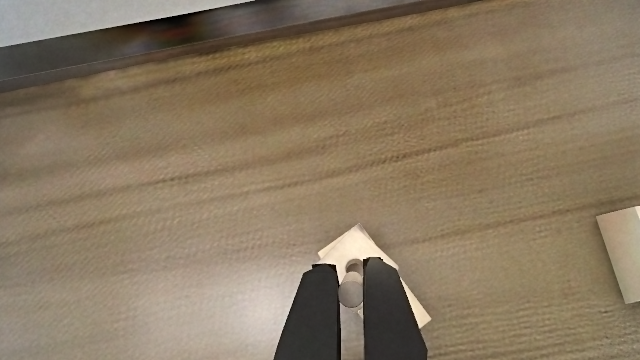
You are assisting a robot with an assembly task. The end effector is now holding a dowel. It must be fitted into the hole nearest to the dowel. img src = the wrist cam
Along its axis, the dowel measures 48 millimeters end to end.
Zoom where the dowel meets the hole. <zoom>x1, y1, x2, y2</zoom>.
<zoom>290, 240, 390, 340</zoom>
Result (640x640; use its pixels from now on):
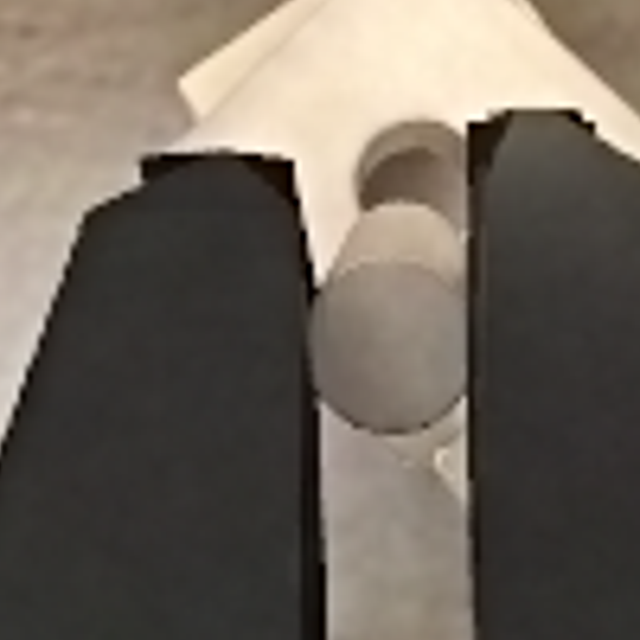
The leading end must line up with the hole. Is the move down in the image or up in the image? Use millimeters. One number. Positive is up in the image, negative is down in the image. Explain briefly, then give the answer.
Leading end at (402, 268), hole at (420, 183)
Gap along the axis ≈ 4.6 mm
Pushed straight in, it lands at (401, 273)
Its miss has a component of 89.2 px down in the image
Scale that way ≈ 13.93 px/mm
Offset = 89.2 / 13.93 = 6.4 mm
Final answer: 6.4
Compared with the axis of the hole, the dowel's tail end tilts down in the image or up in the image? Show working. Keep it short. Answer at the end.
Leading end at (402, 268)
30 mm back along its center line: (395, 311)
If it were straight, that would be at (409, 229)
The difference has a component of 81.1 px down in the image
At about 17.14 px/mm, that's 81.1 / 17.14 = 4.7 mm
Its tail end leans asin(4.7 / 30) = 9° that way, so its leading end points up in the image
Final answer: down
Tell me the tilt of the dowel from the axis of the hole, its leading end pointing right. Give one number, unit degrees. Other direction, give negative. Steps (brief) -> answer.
Leading end at (402, 268)
30 mm back along its center line: (395, 311)
If it were straight, that would be at (409, 229)
The difference has a component of 16.0 px left
At about 16.68 px/mm, that's 16.0 / 16.68 = 1.0 mm
Its tail end leans asin(1.0 / 30) = 2° that way, so its leading end points right
Final answer: 2
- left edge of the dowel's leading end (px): (337, 268)
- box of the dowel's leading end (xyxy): [337, 202, 467, 335]
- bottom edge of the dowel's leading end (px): (404, 335)
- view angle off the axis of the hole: 6°
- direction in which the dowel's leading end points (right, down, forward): [0.10, 0.17, 0.98]
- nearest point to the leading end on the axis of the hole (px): (421, 177)
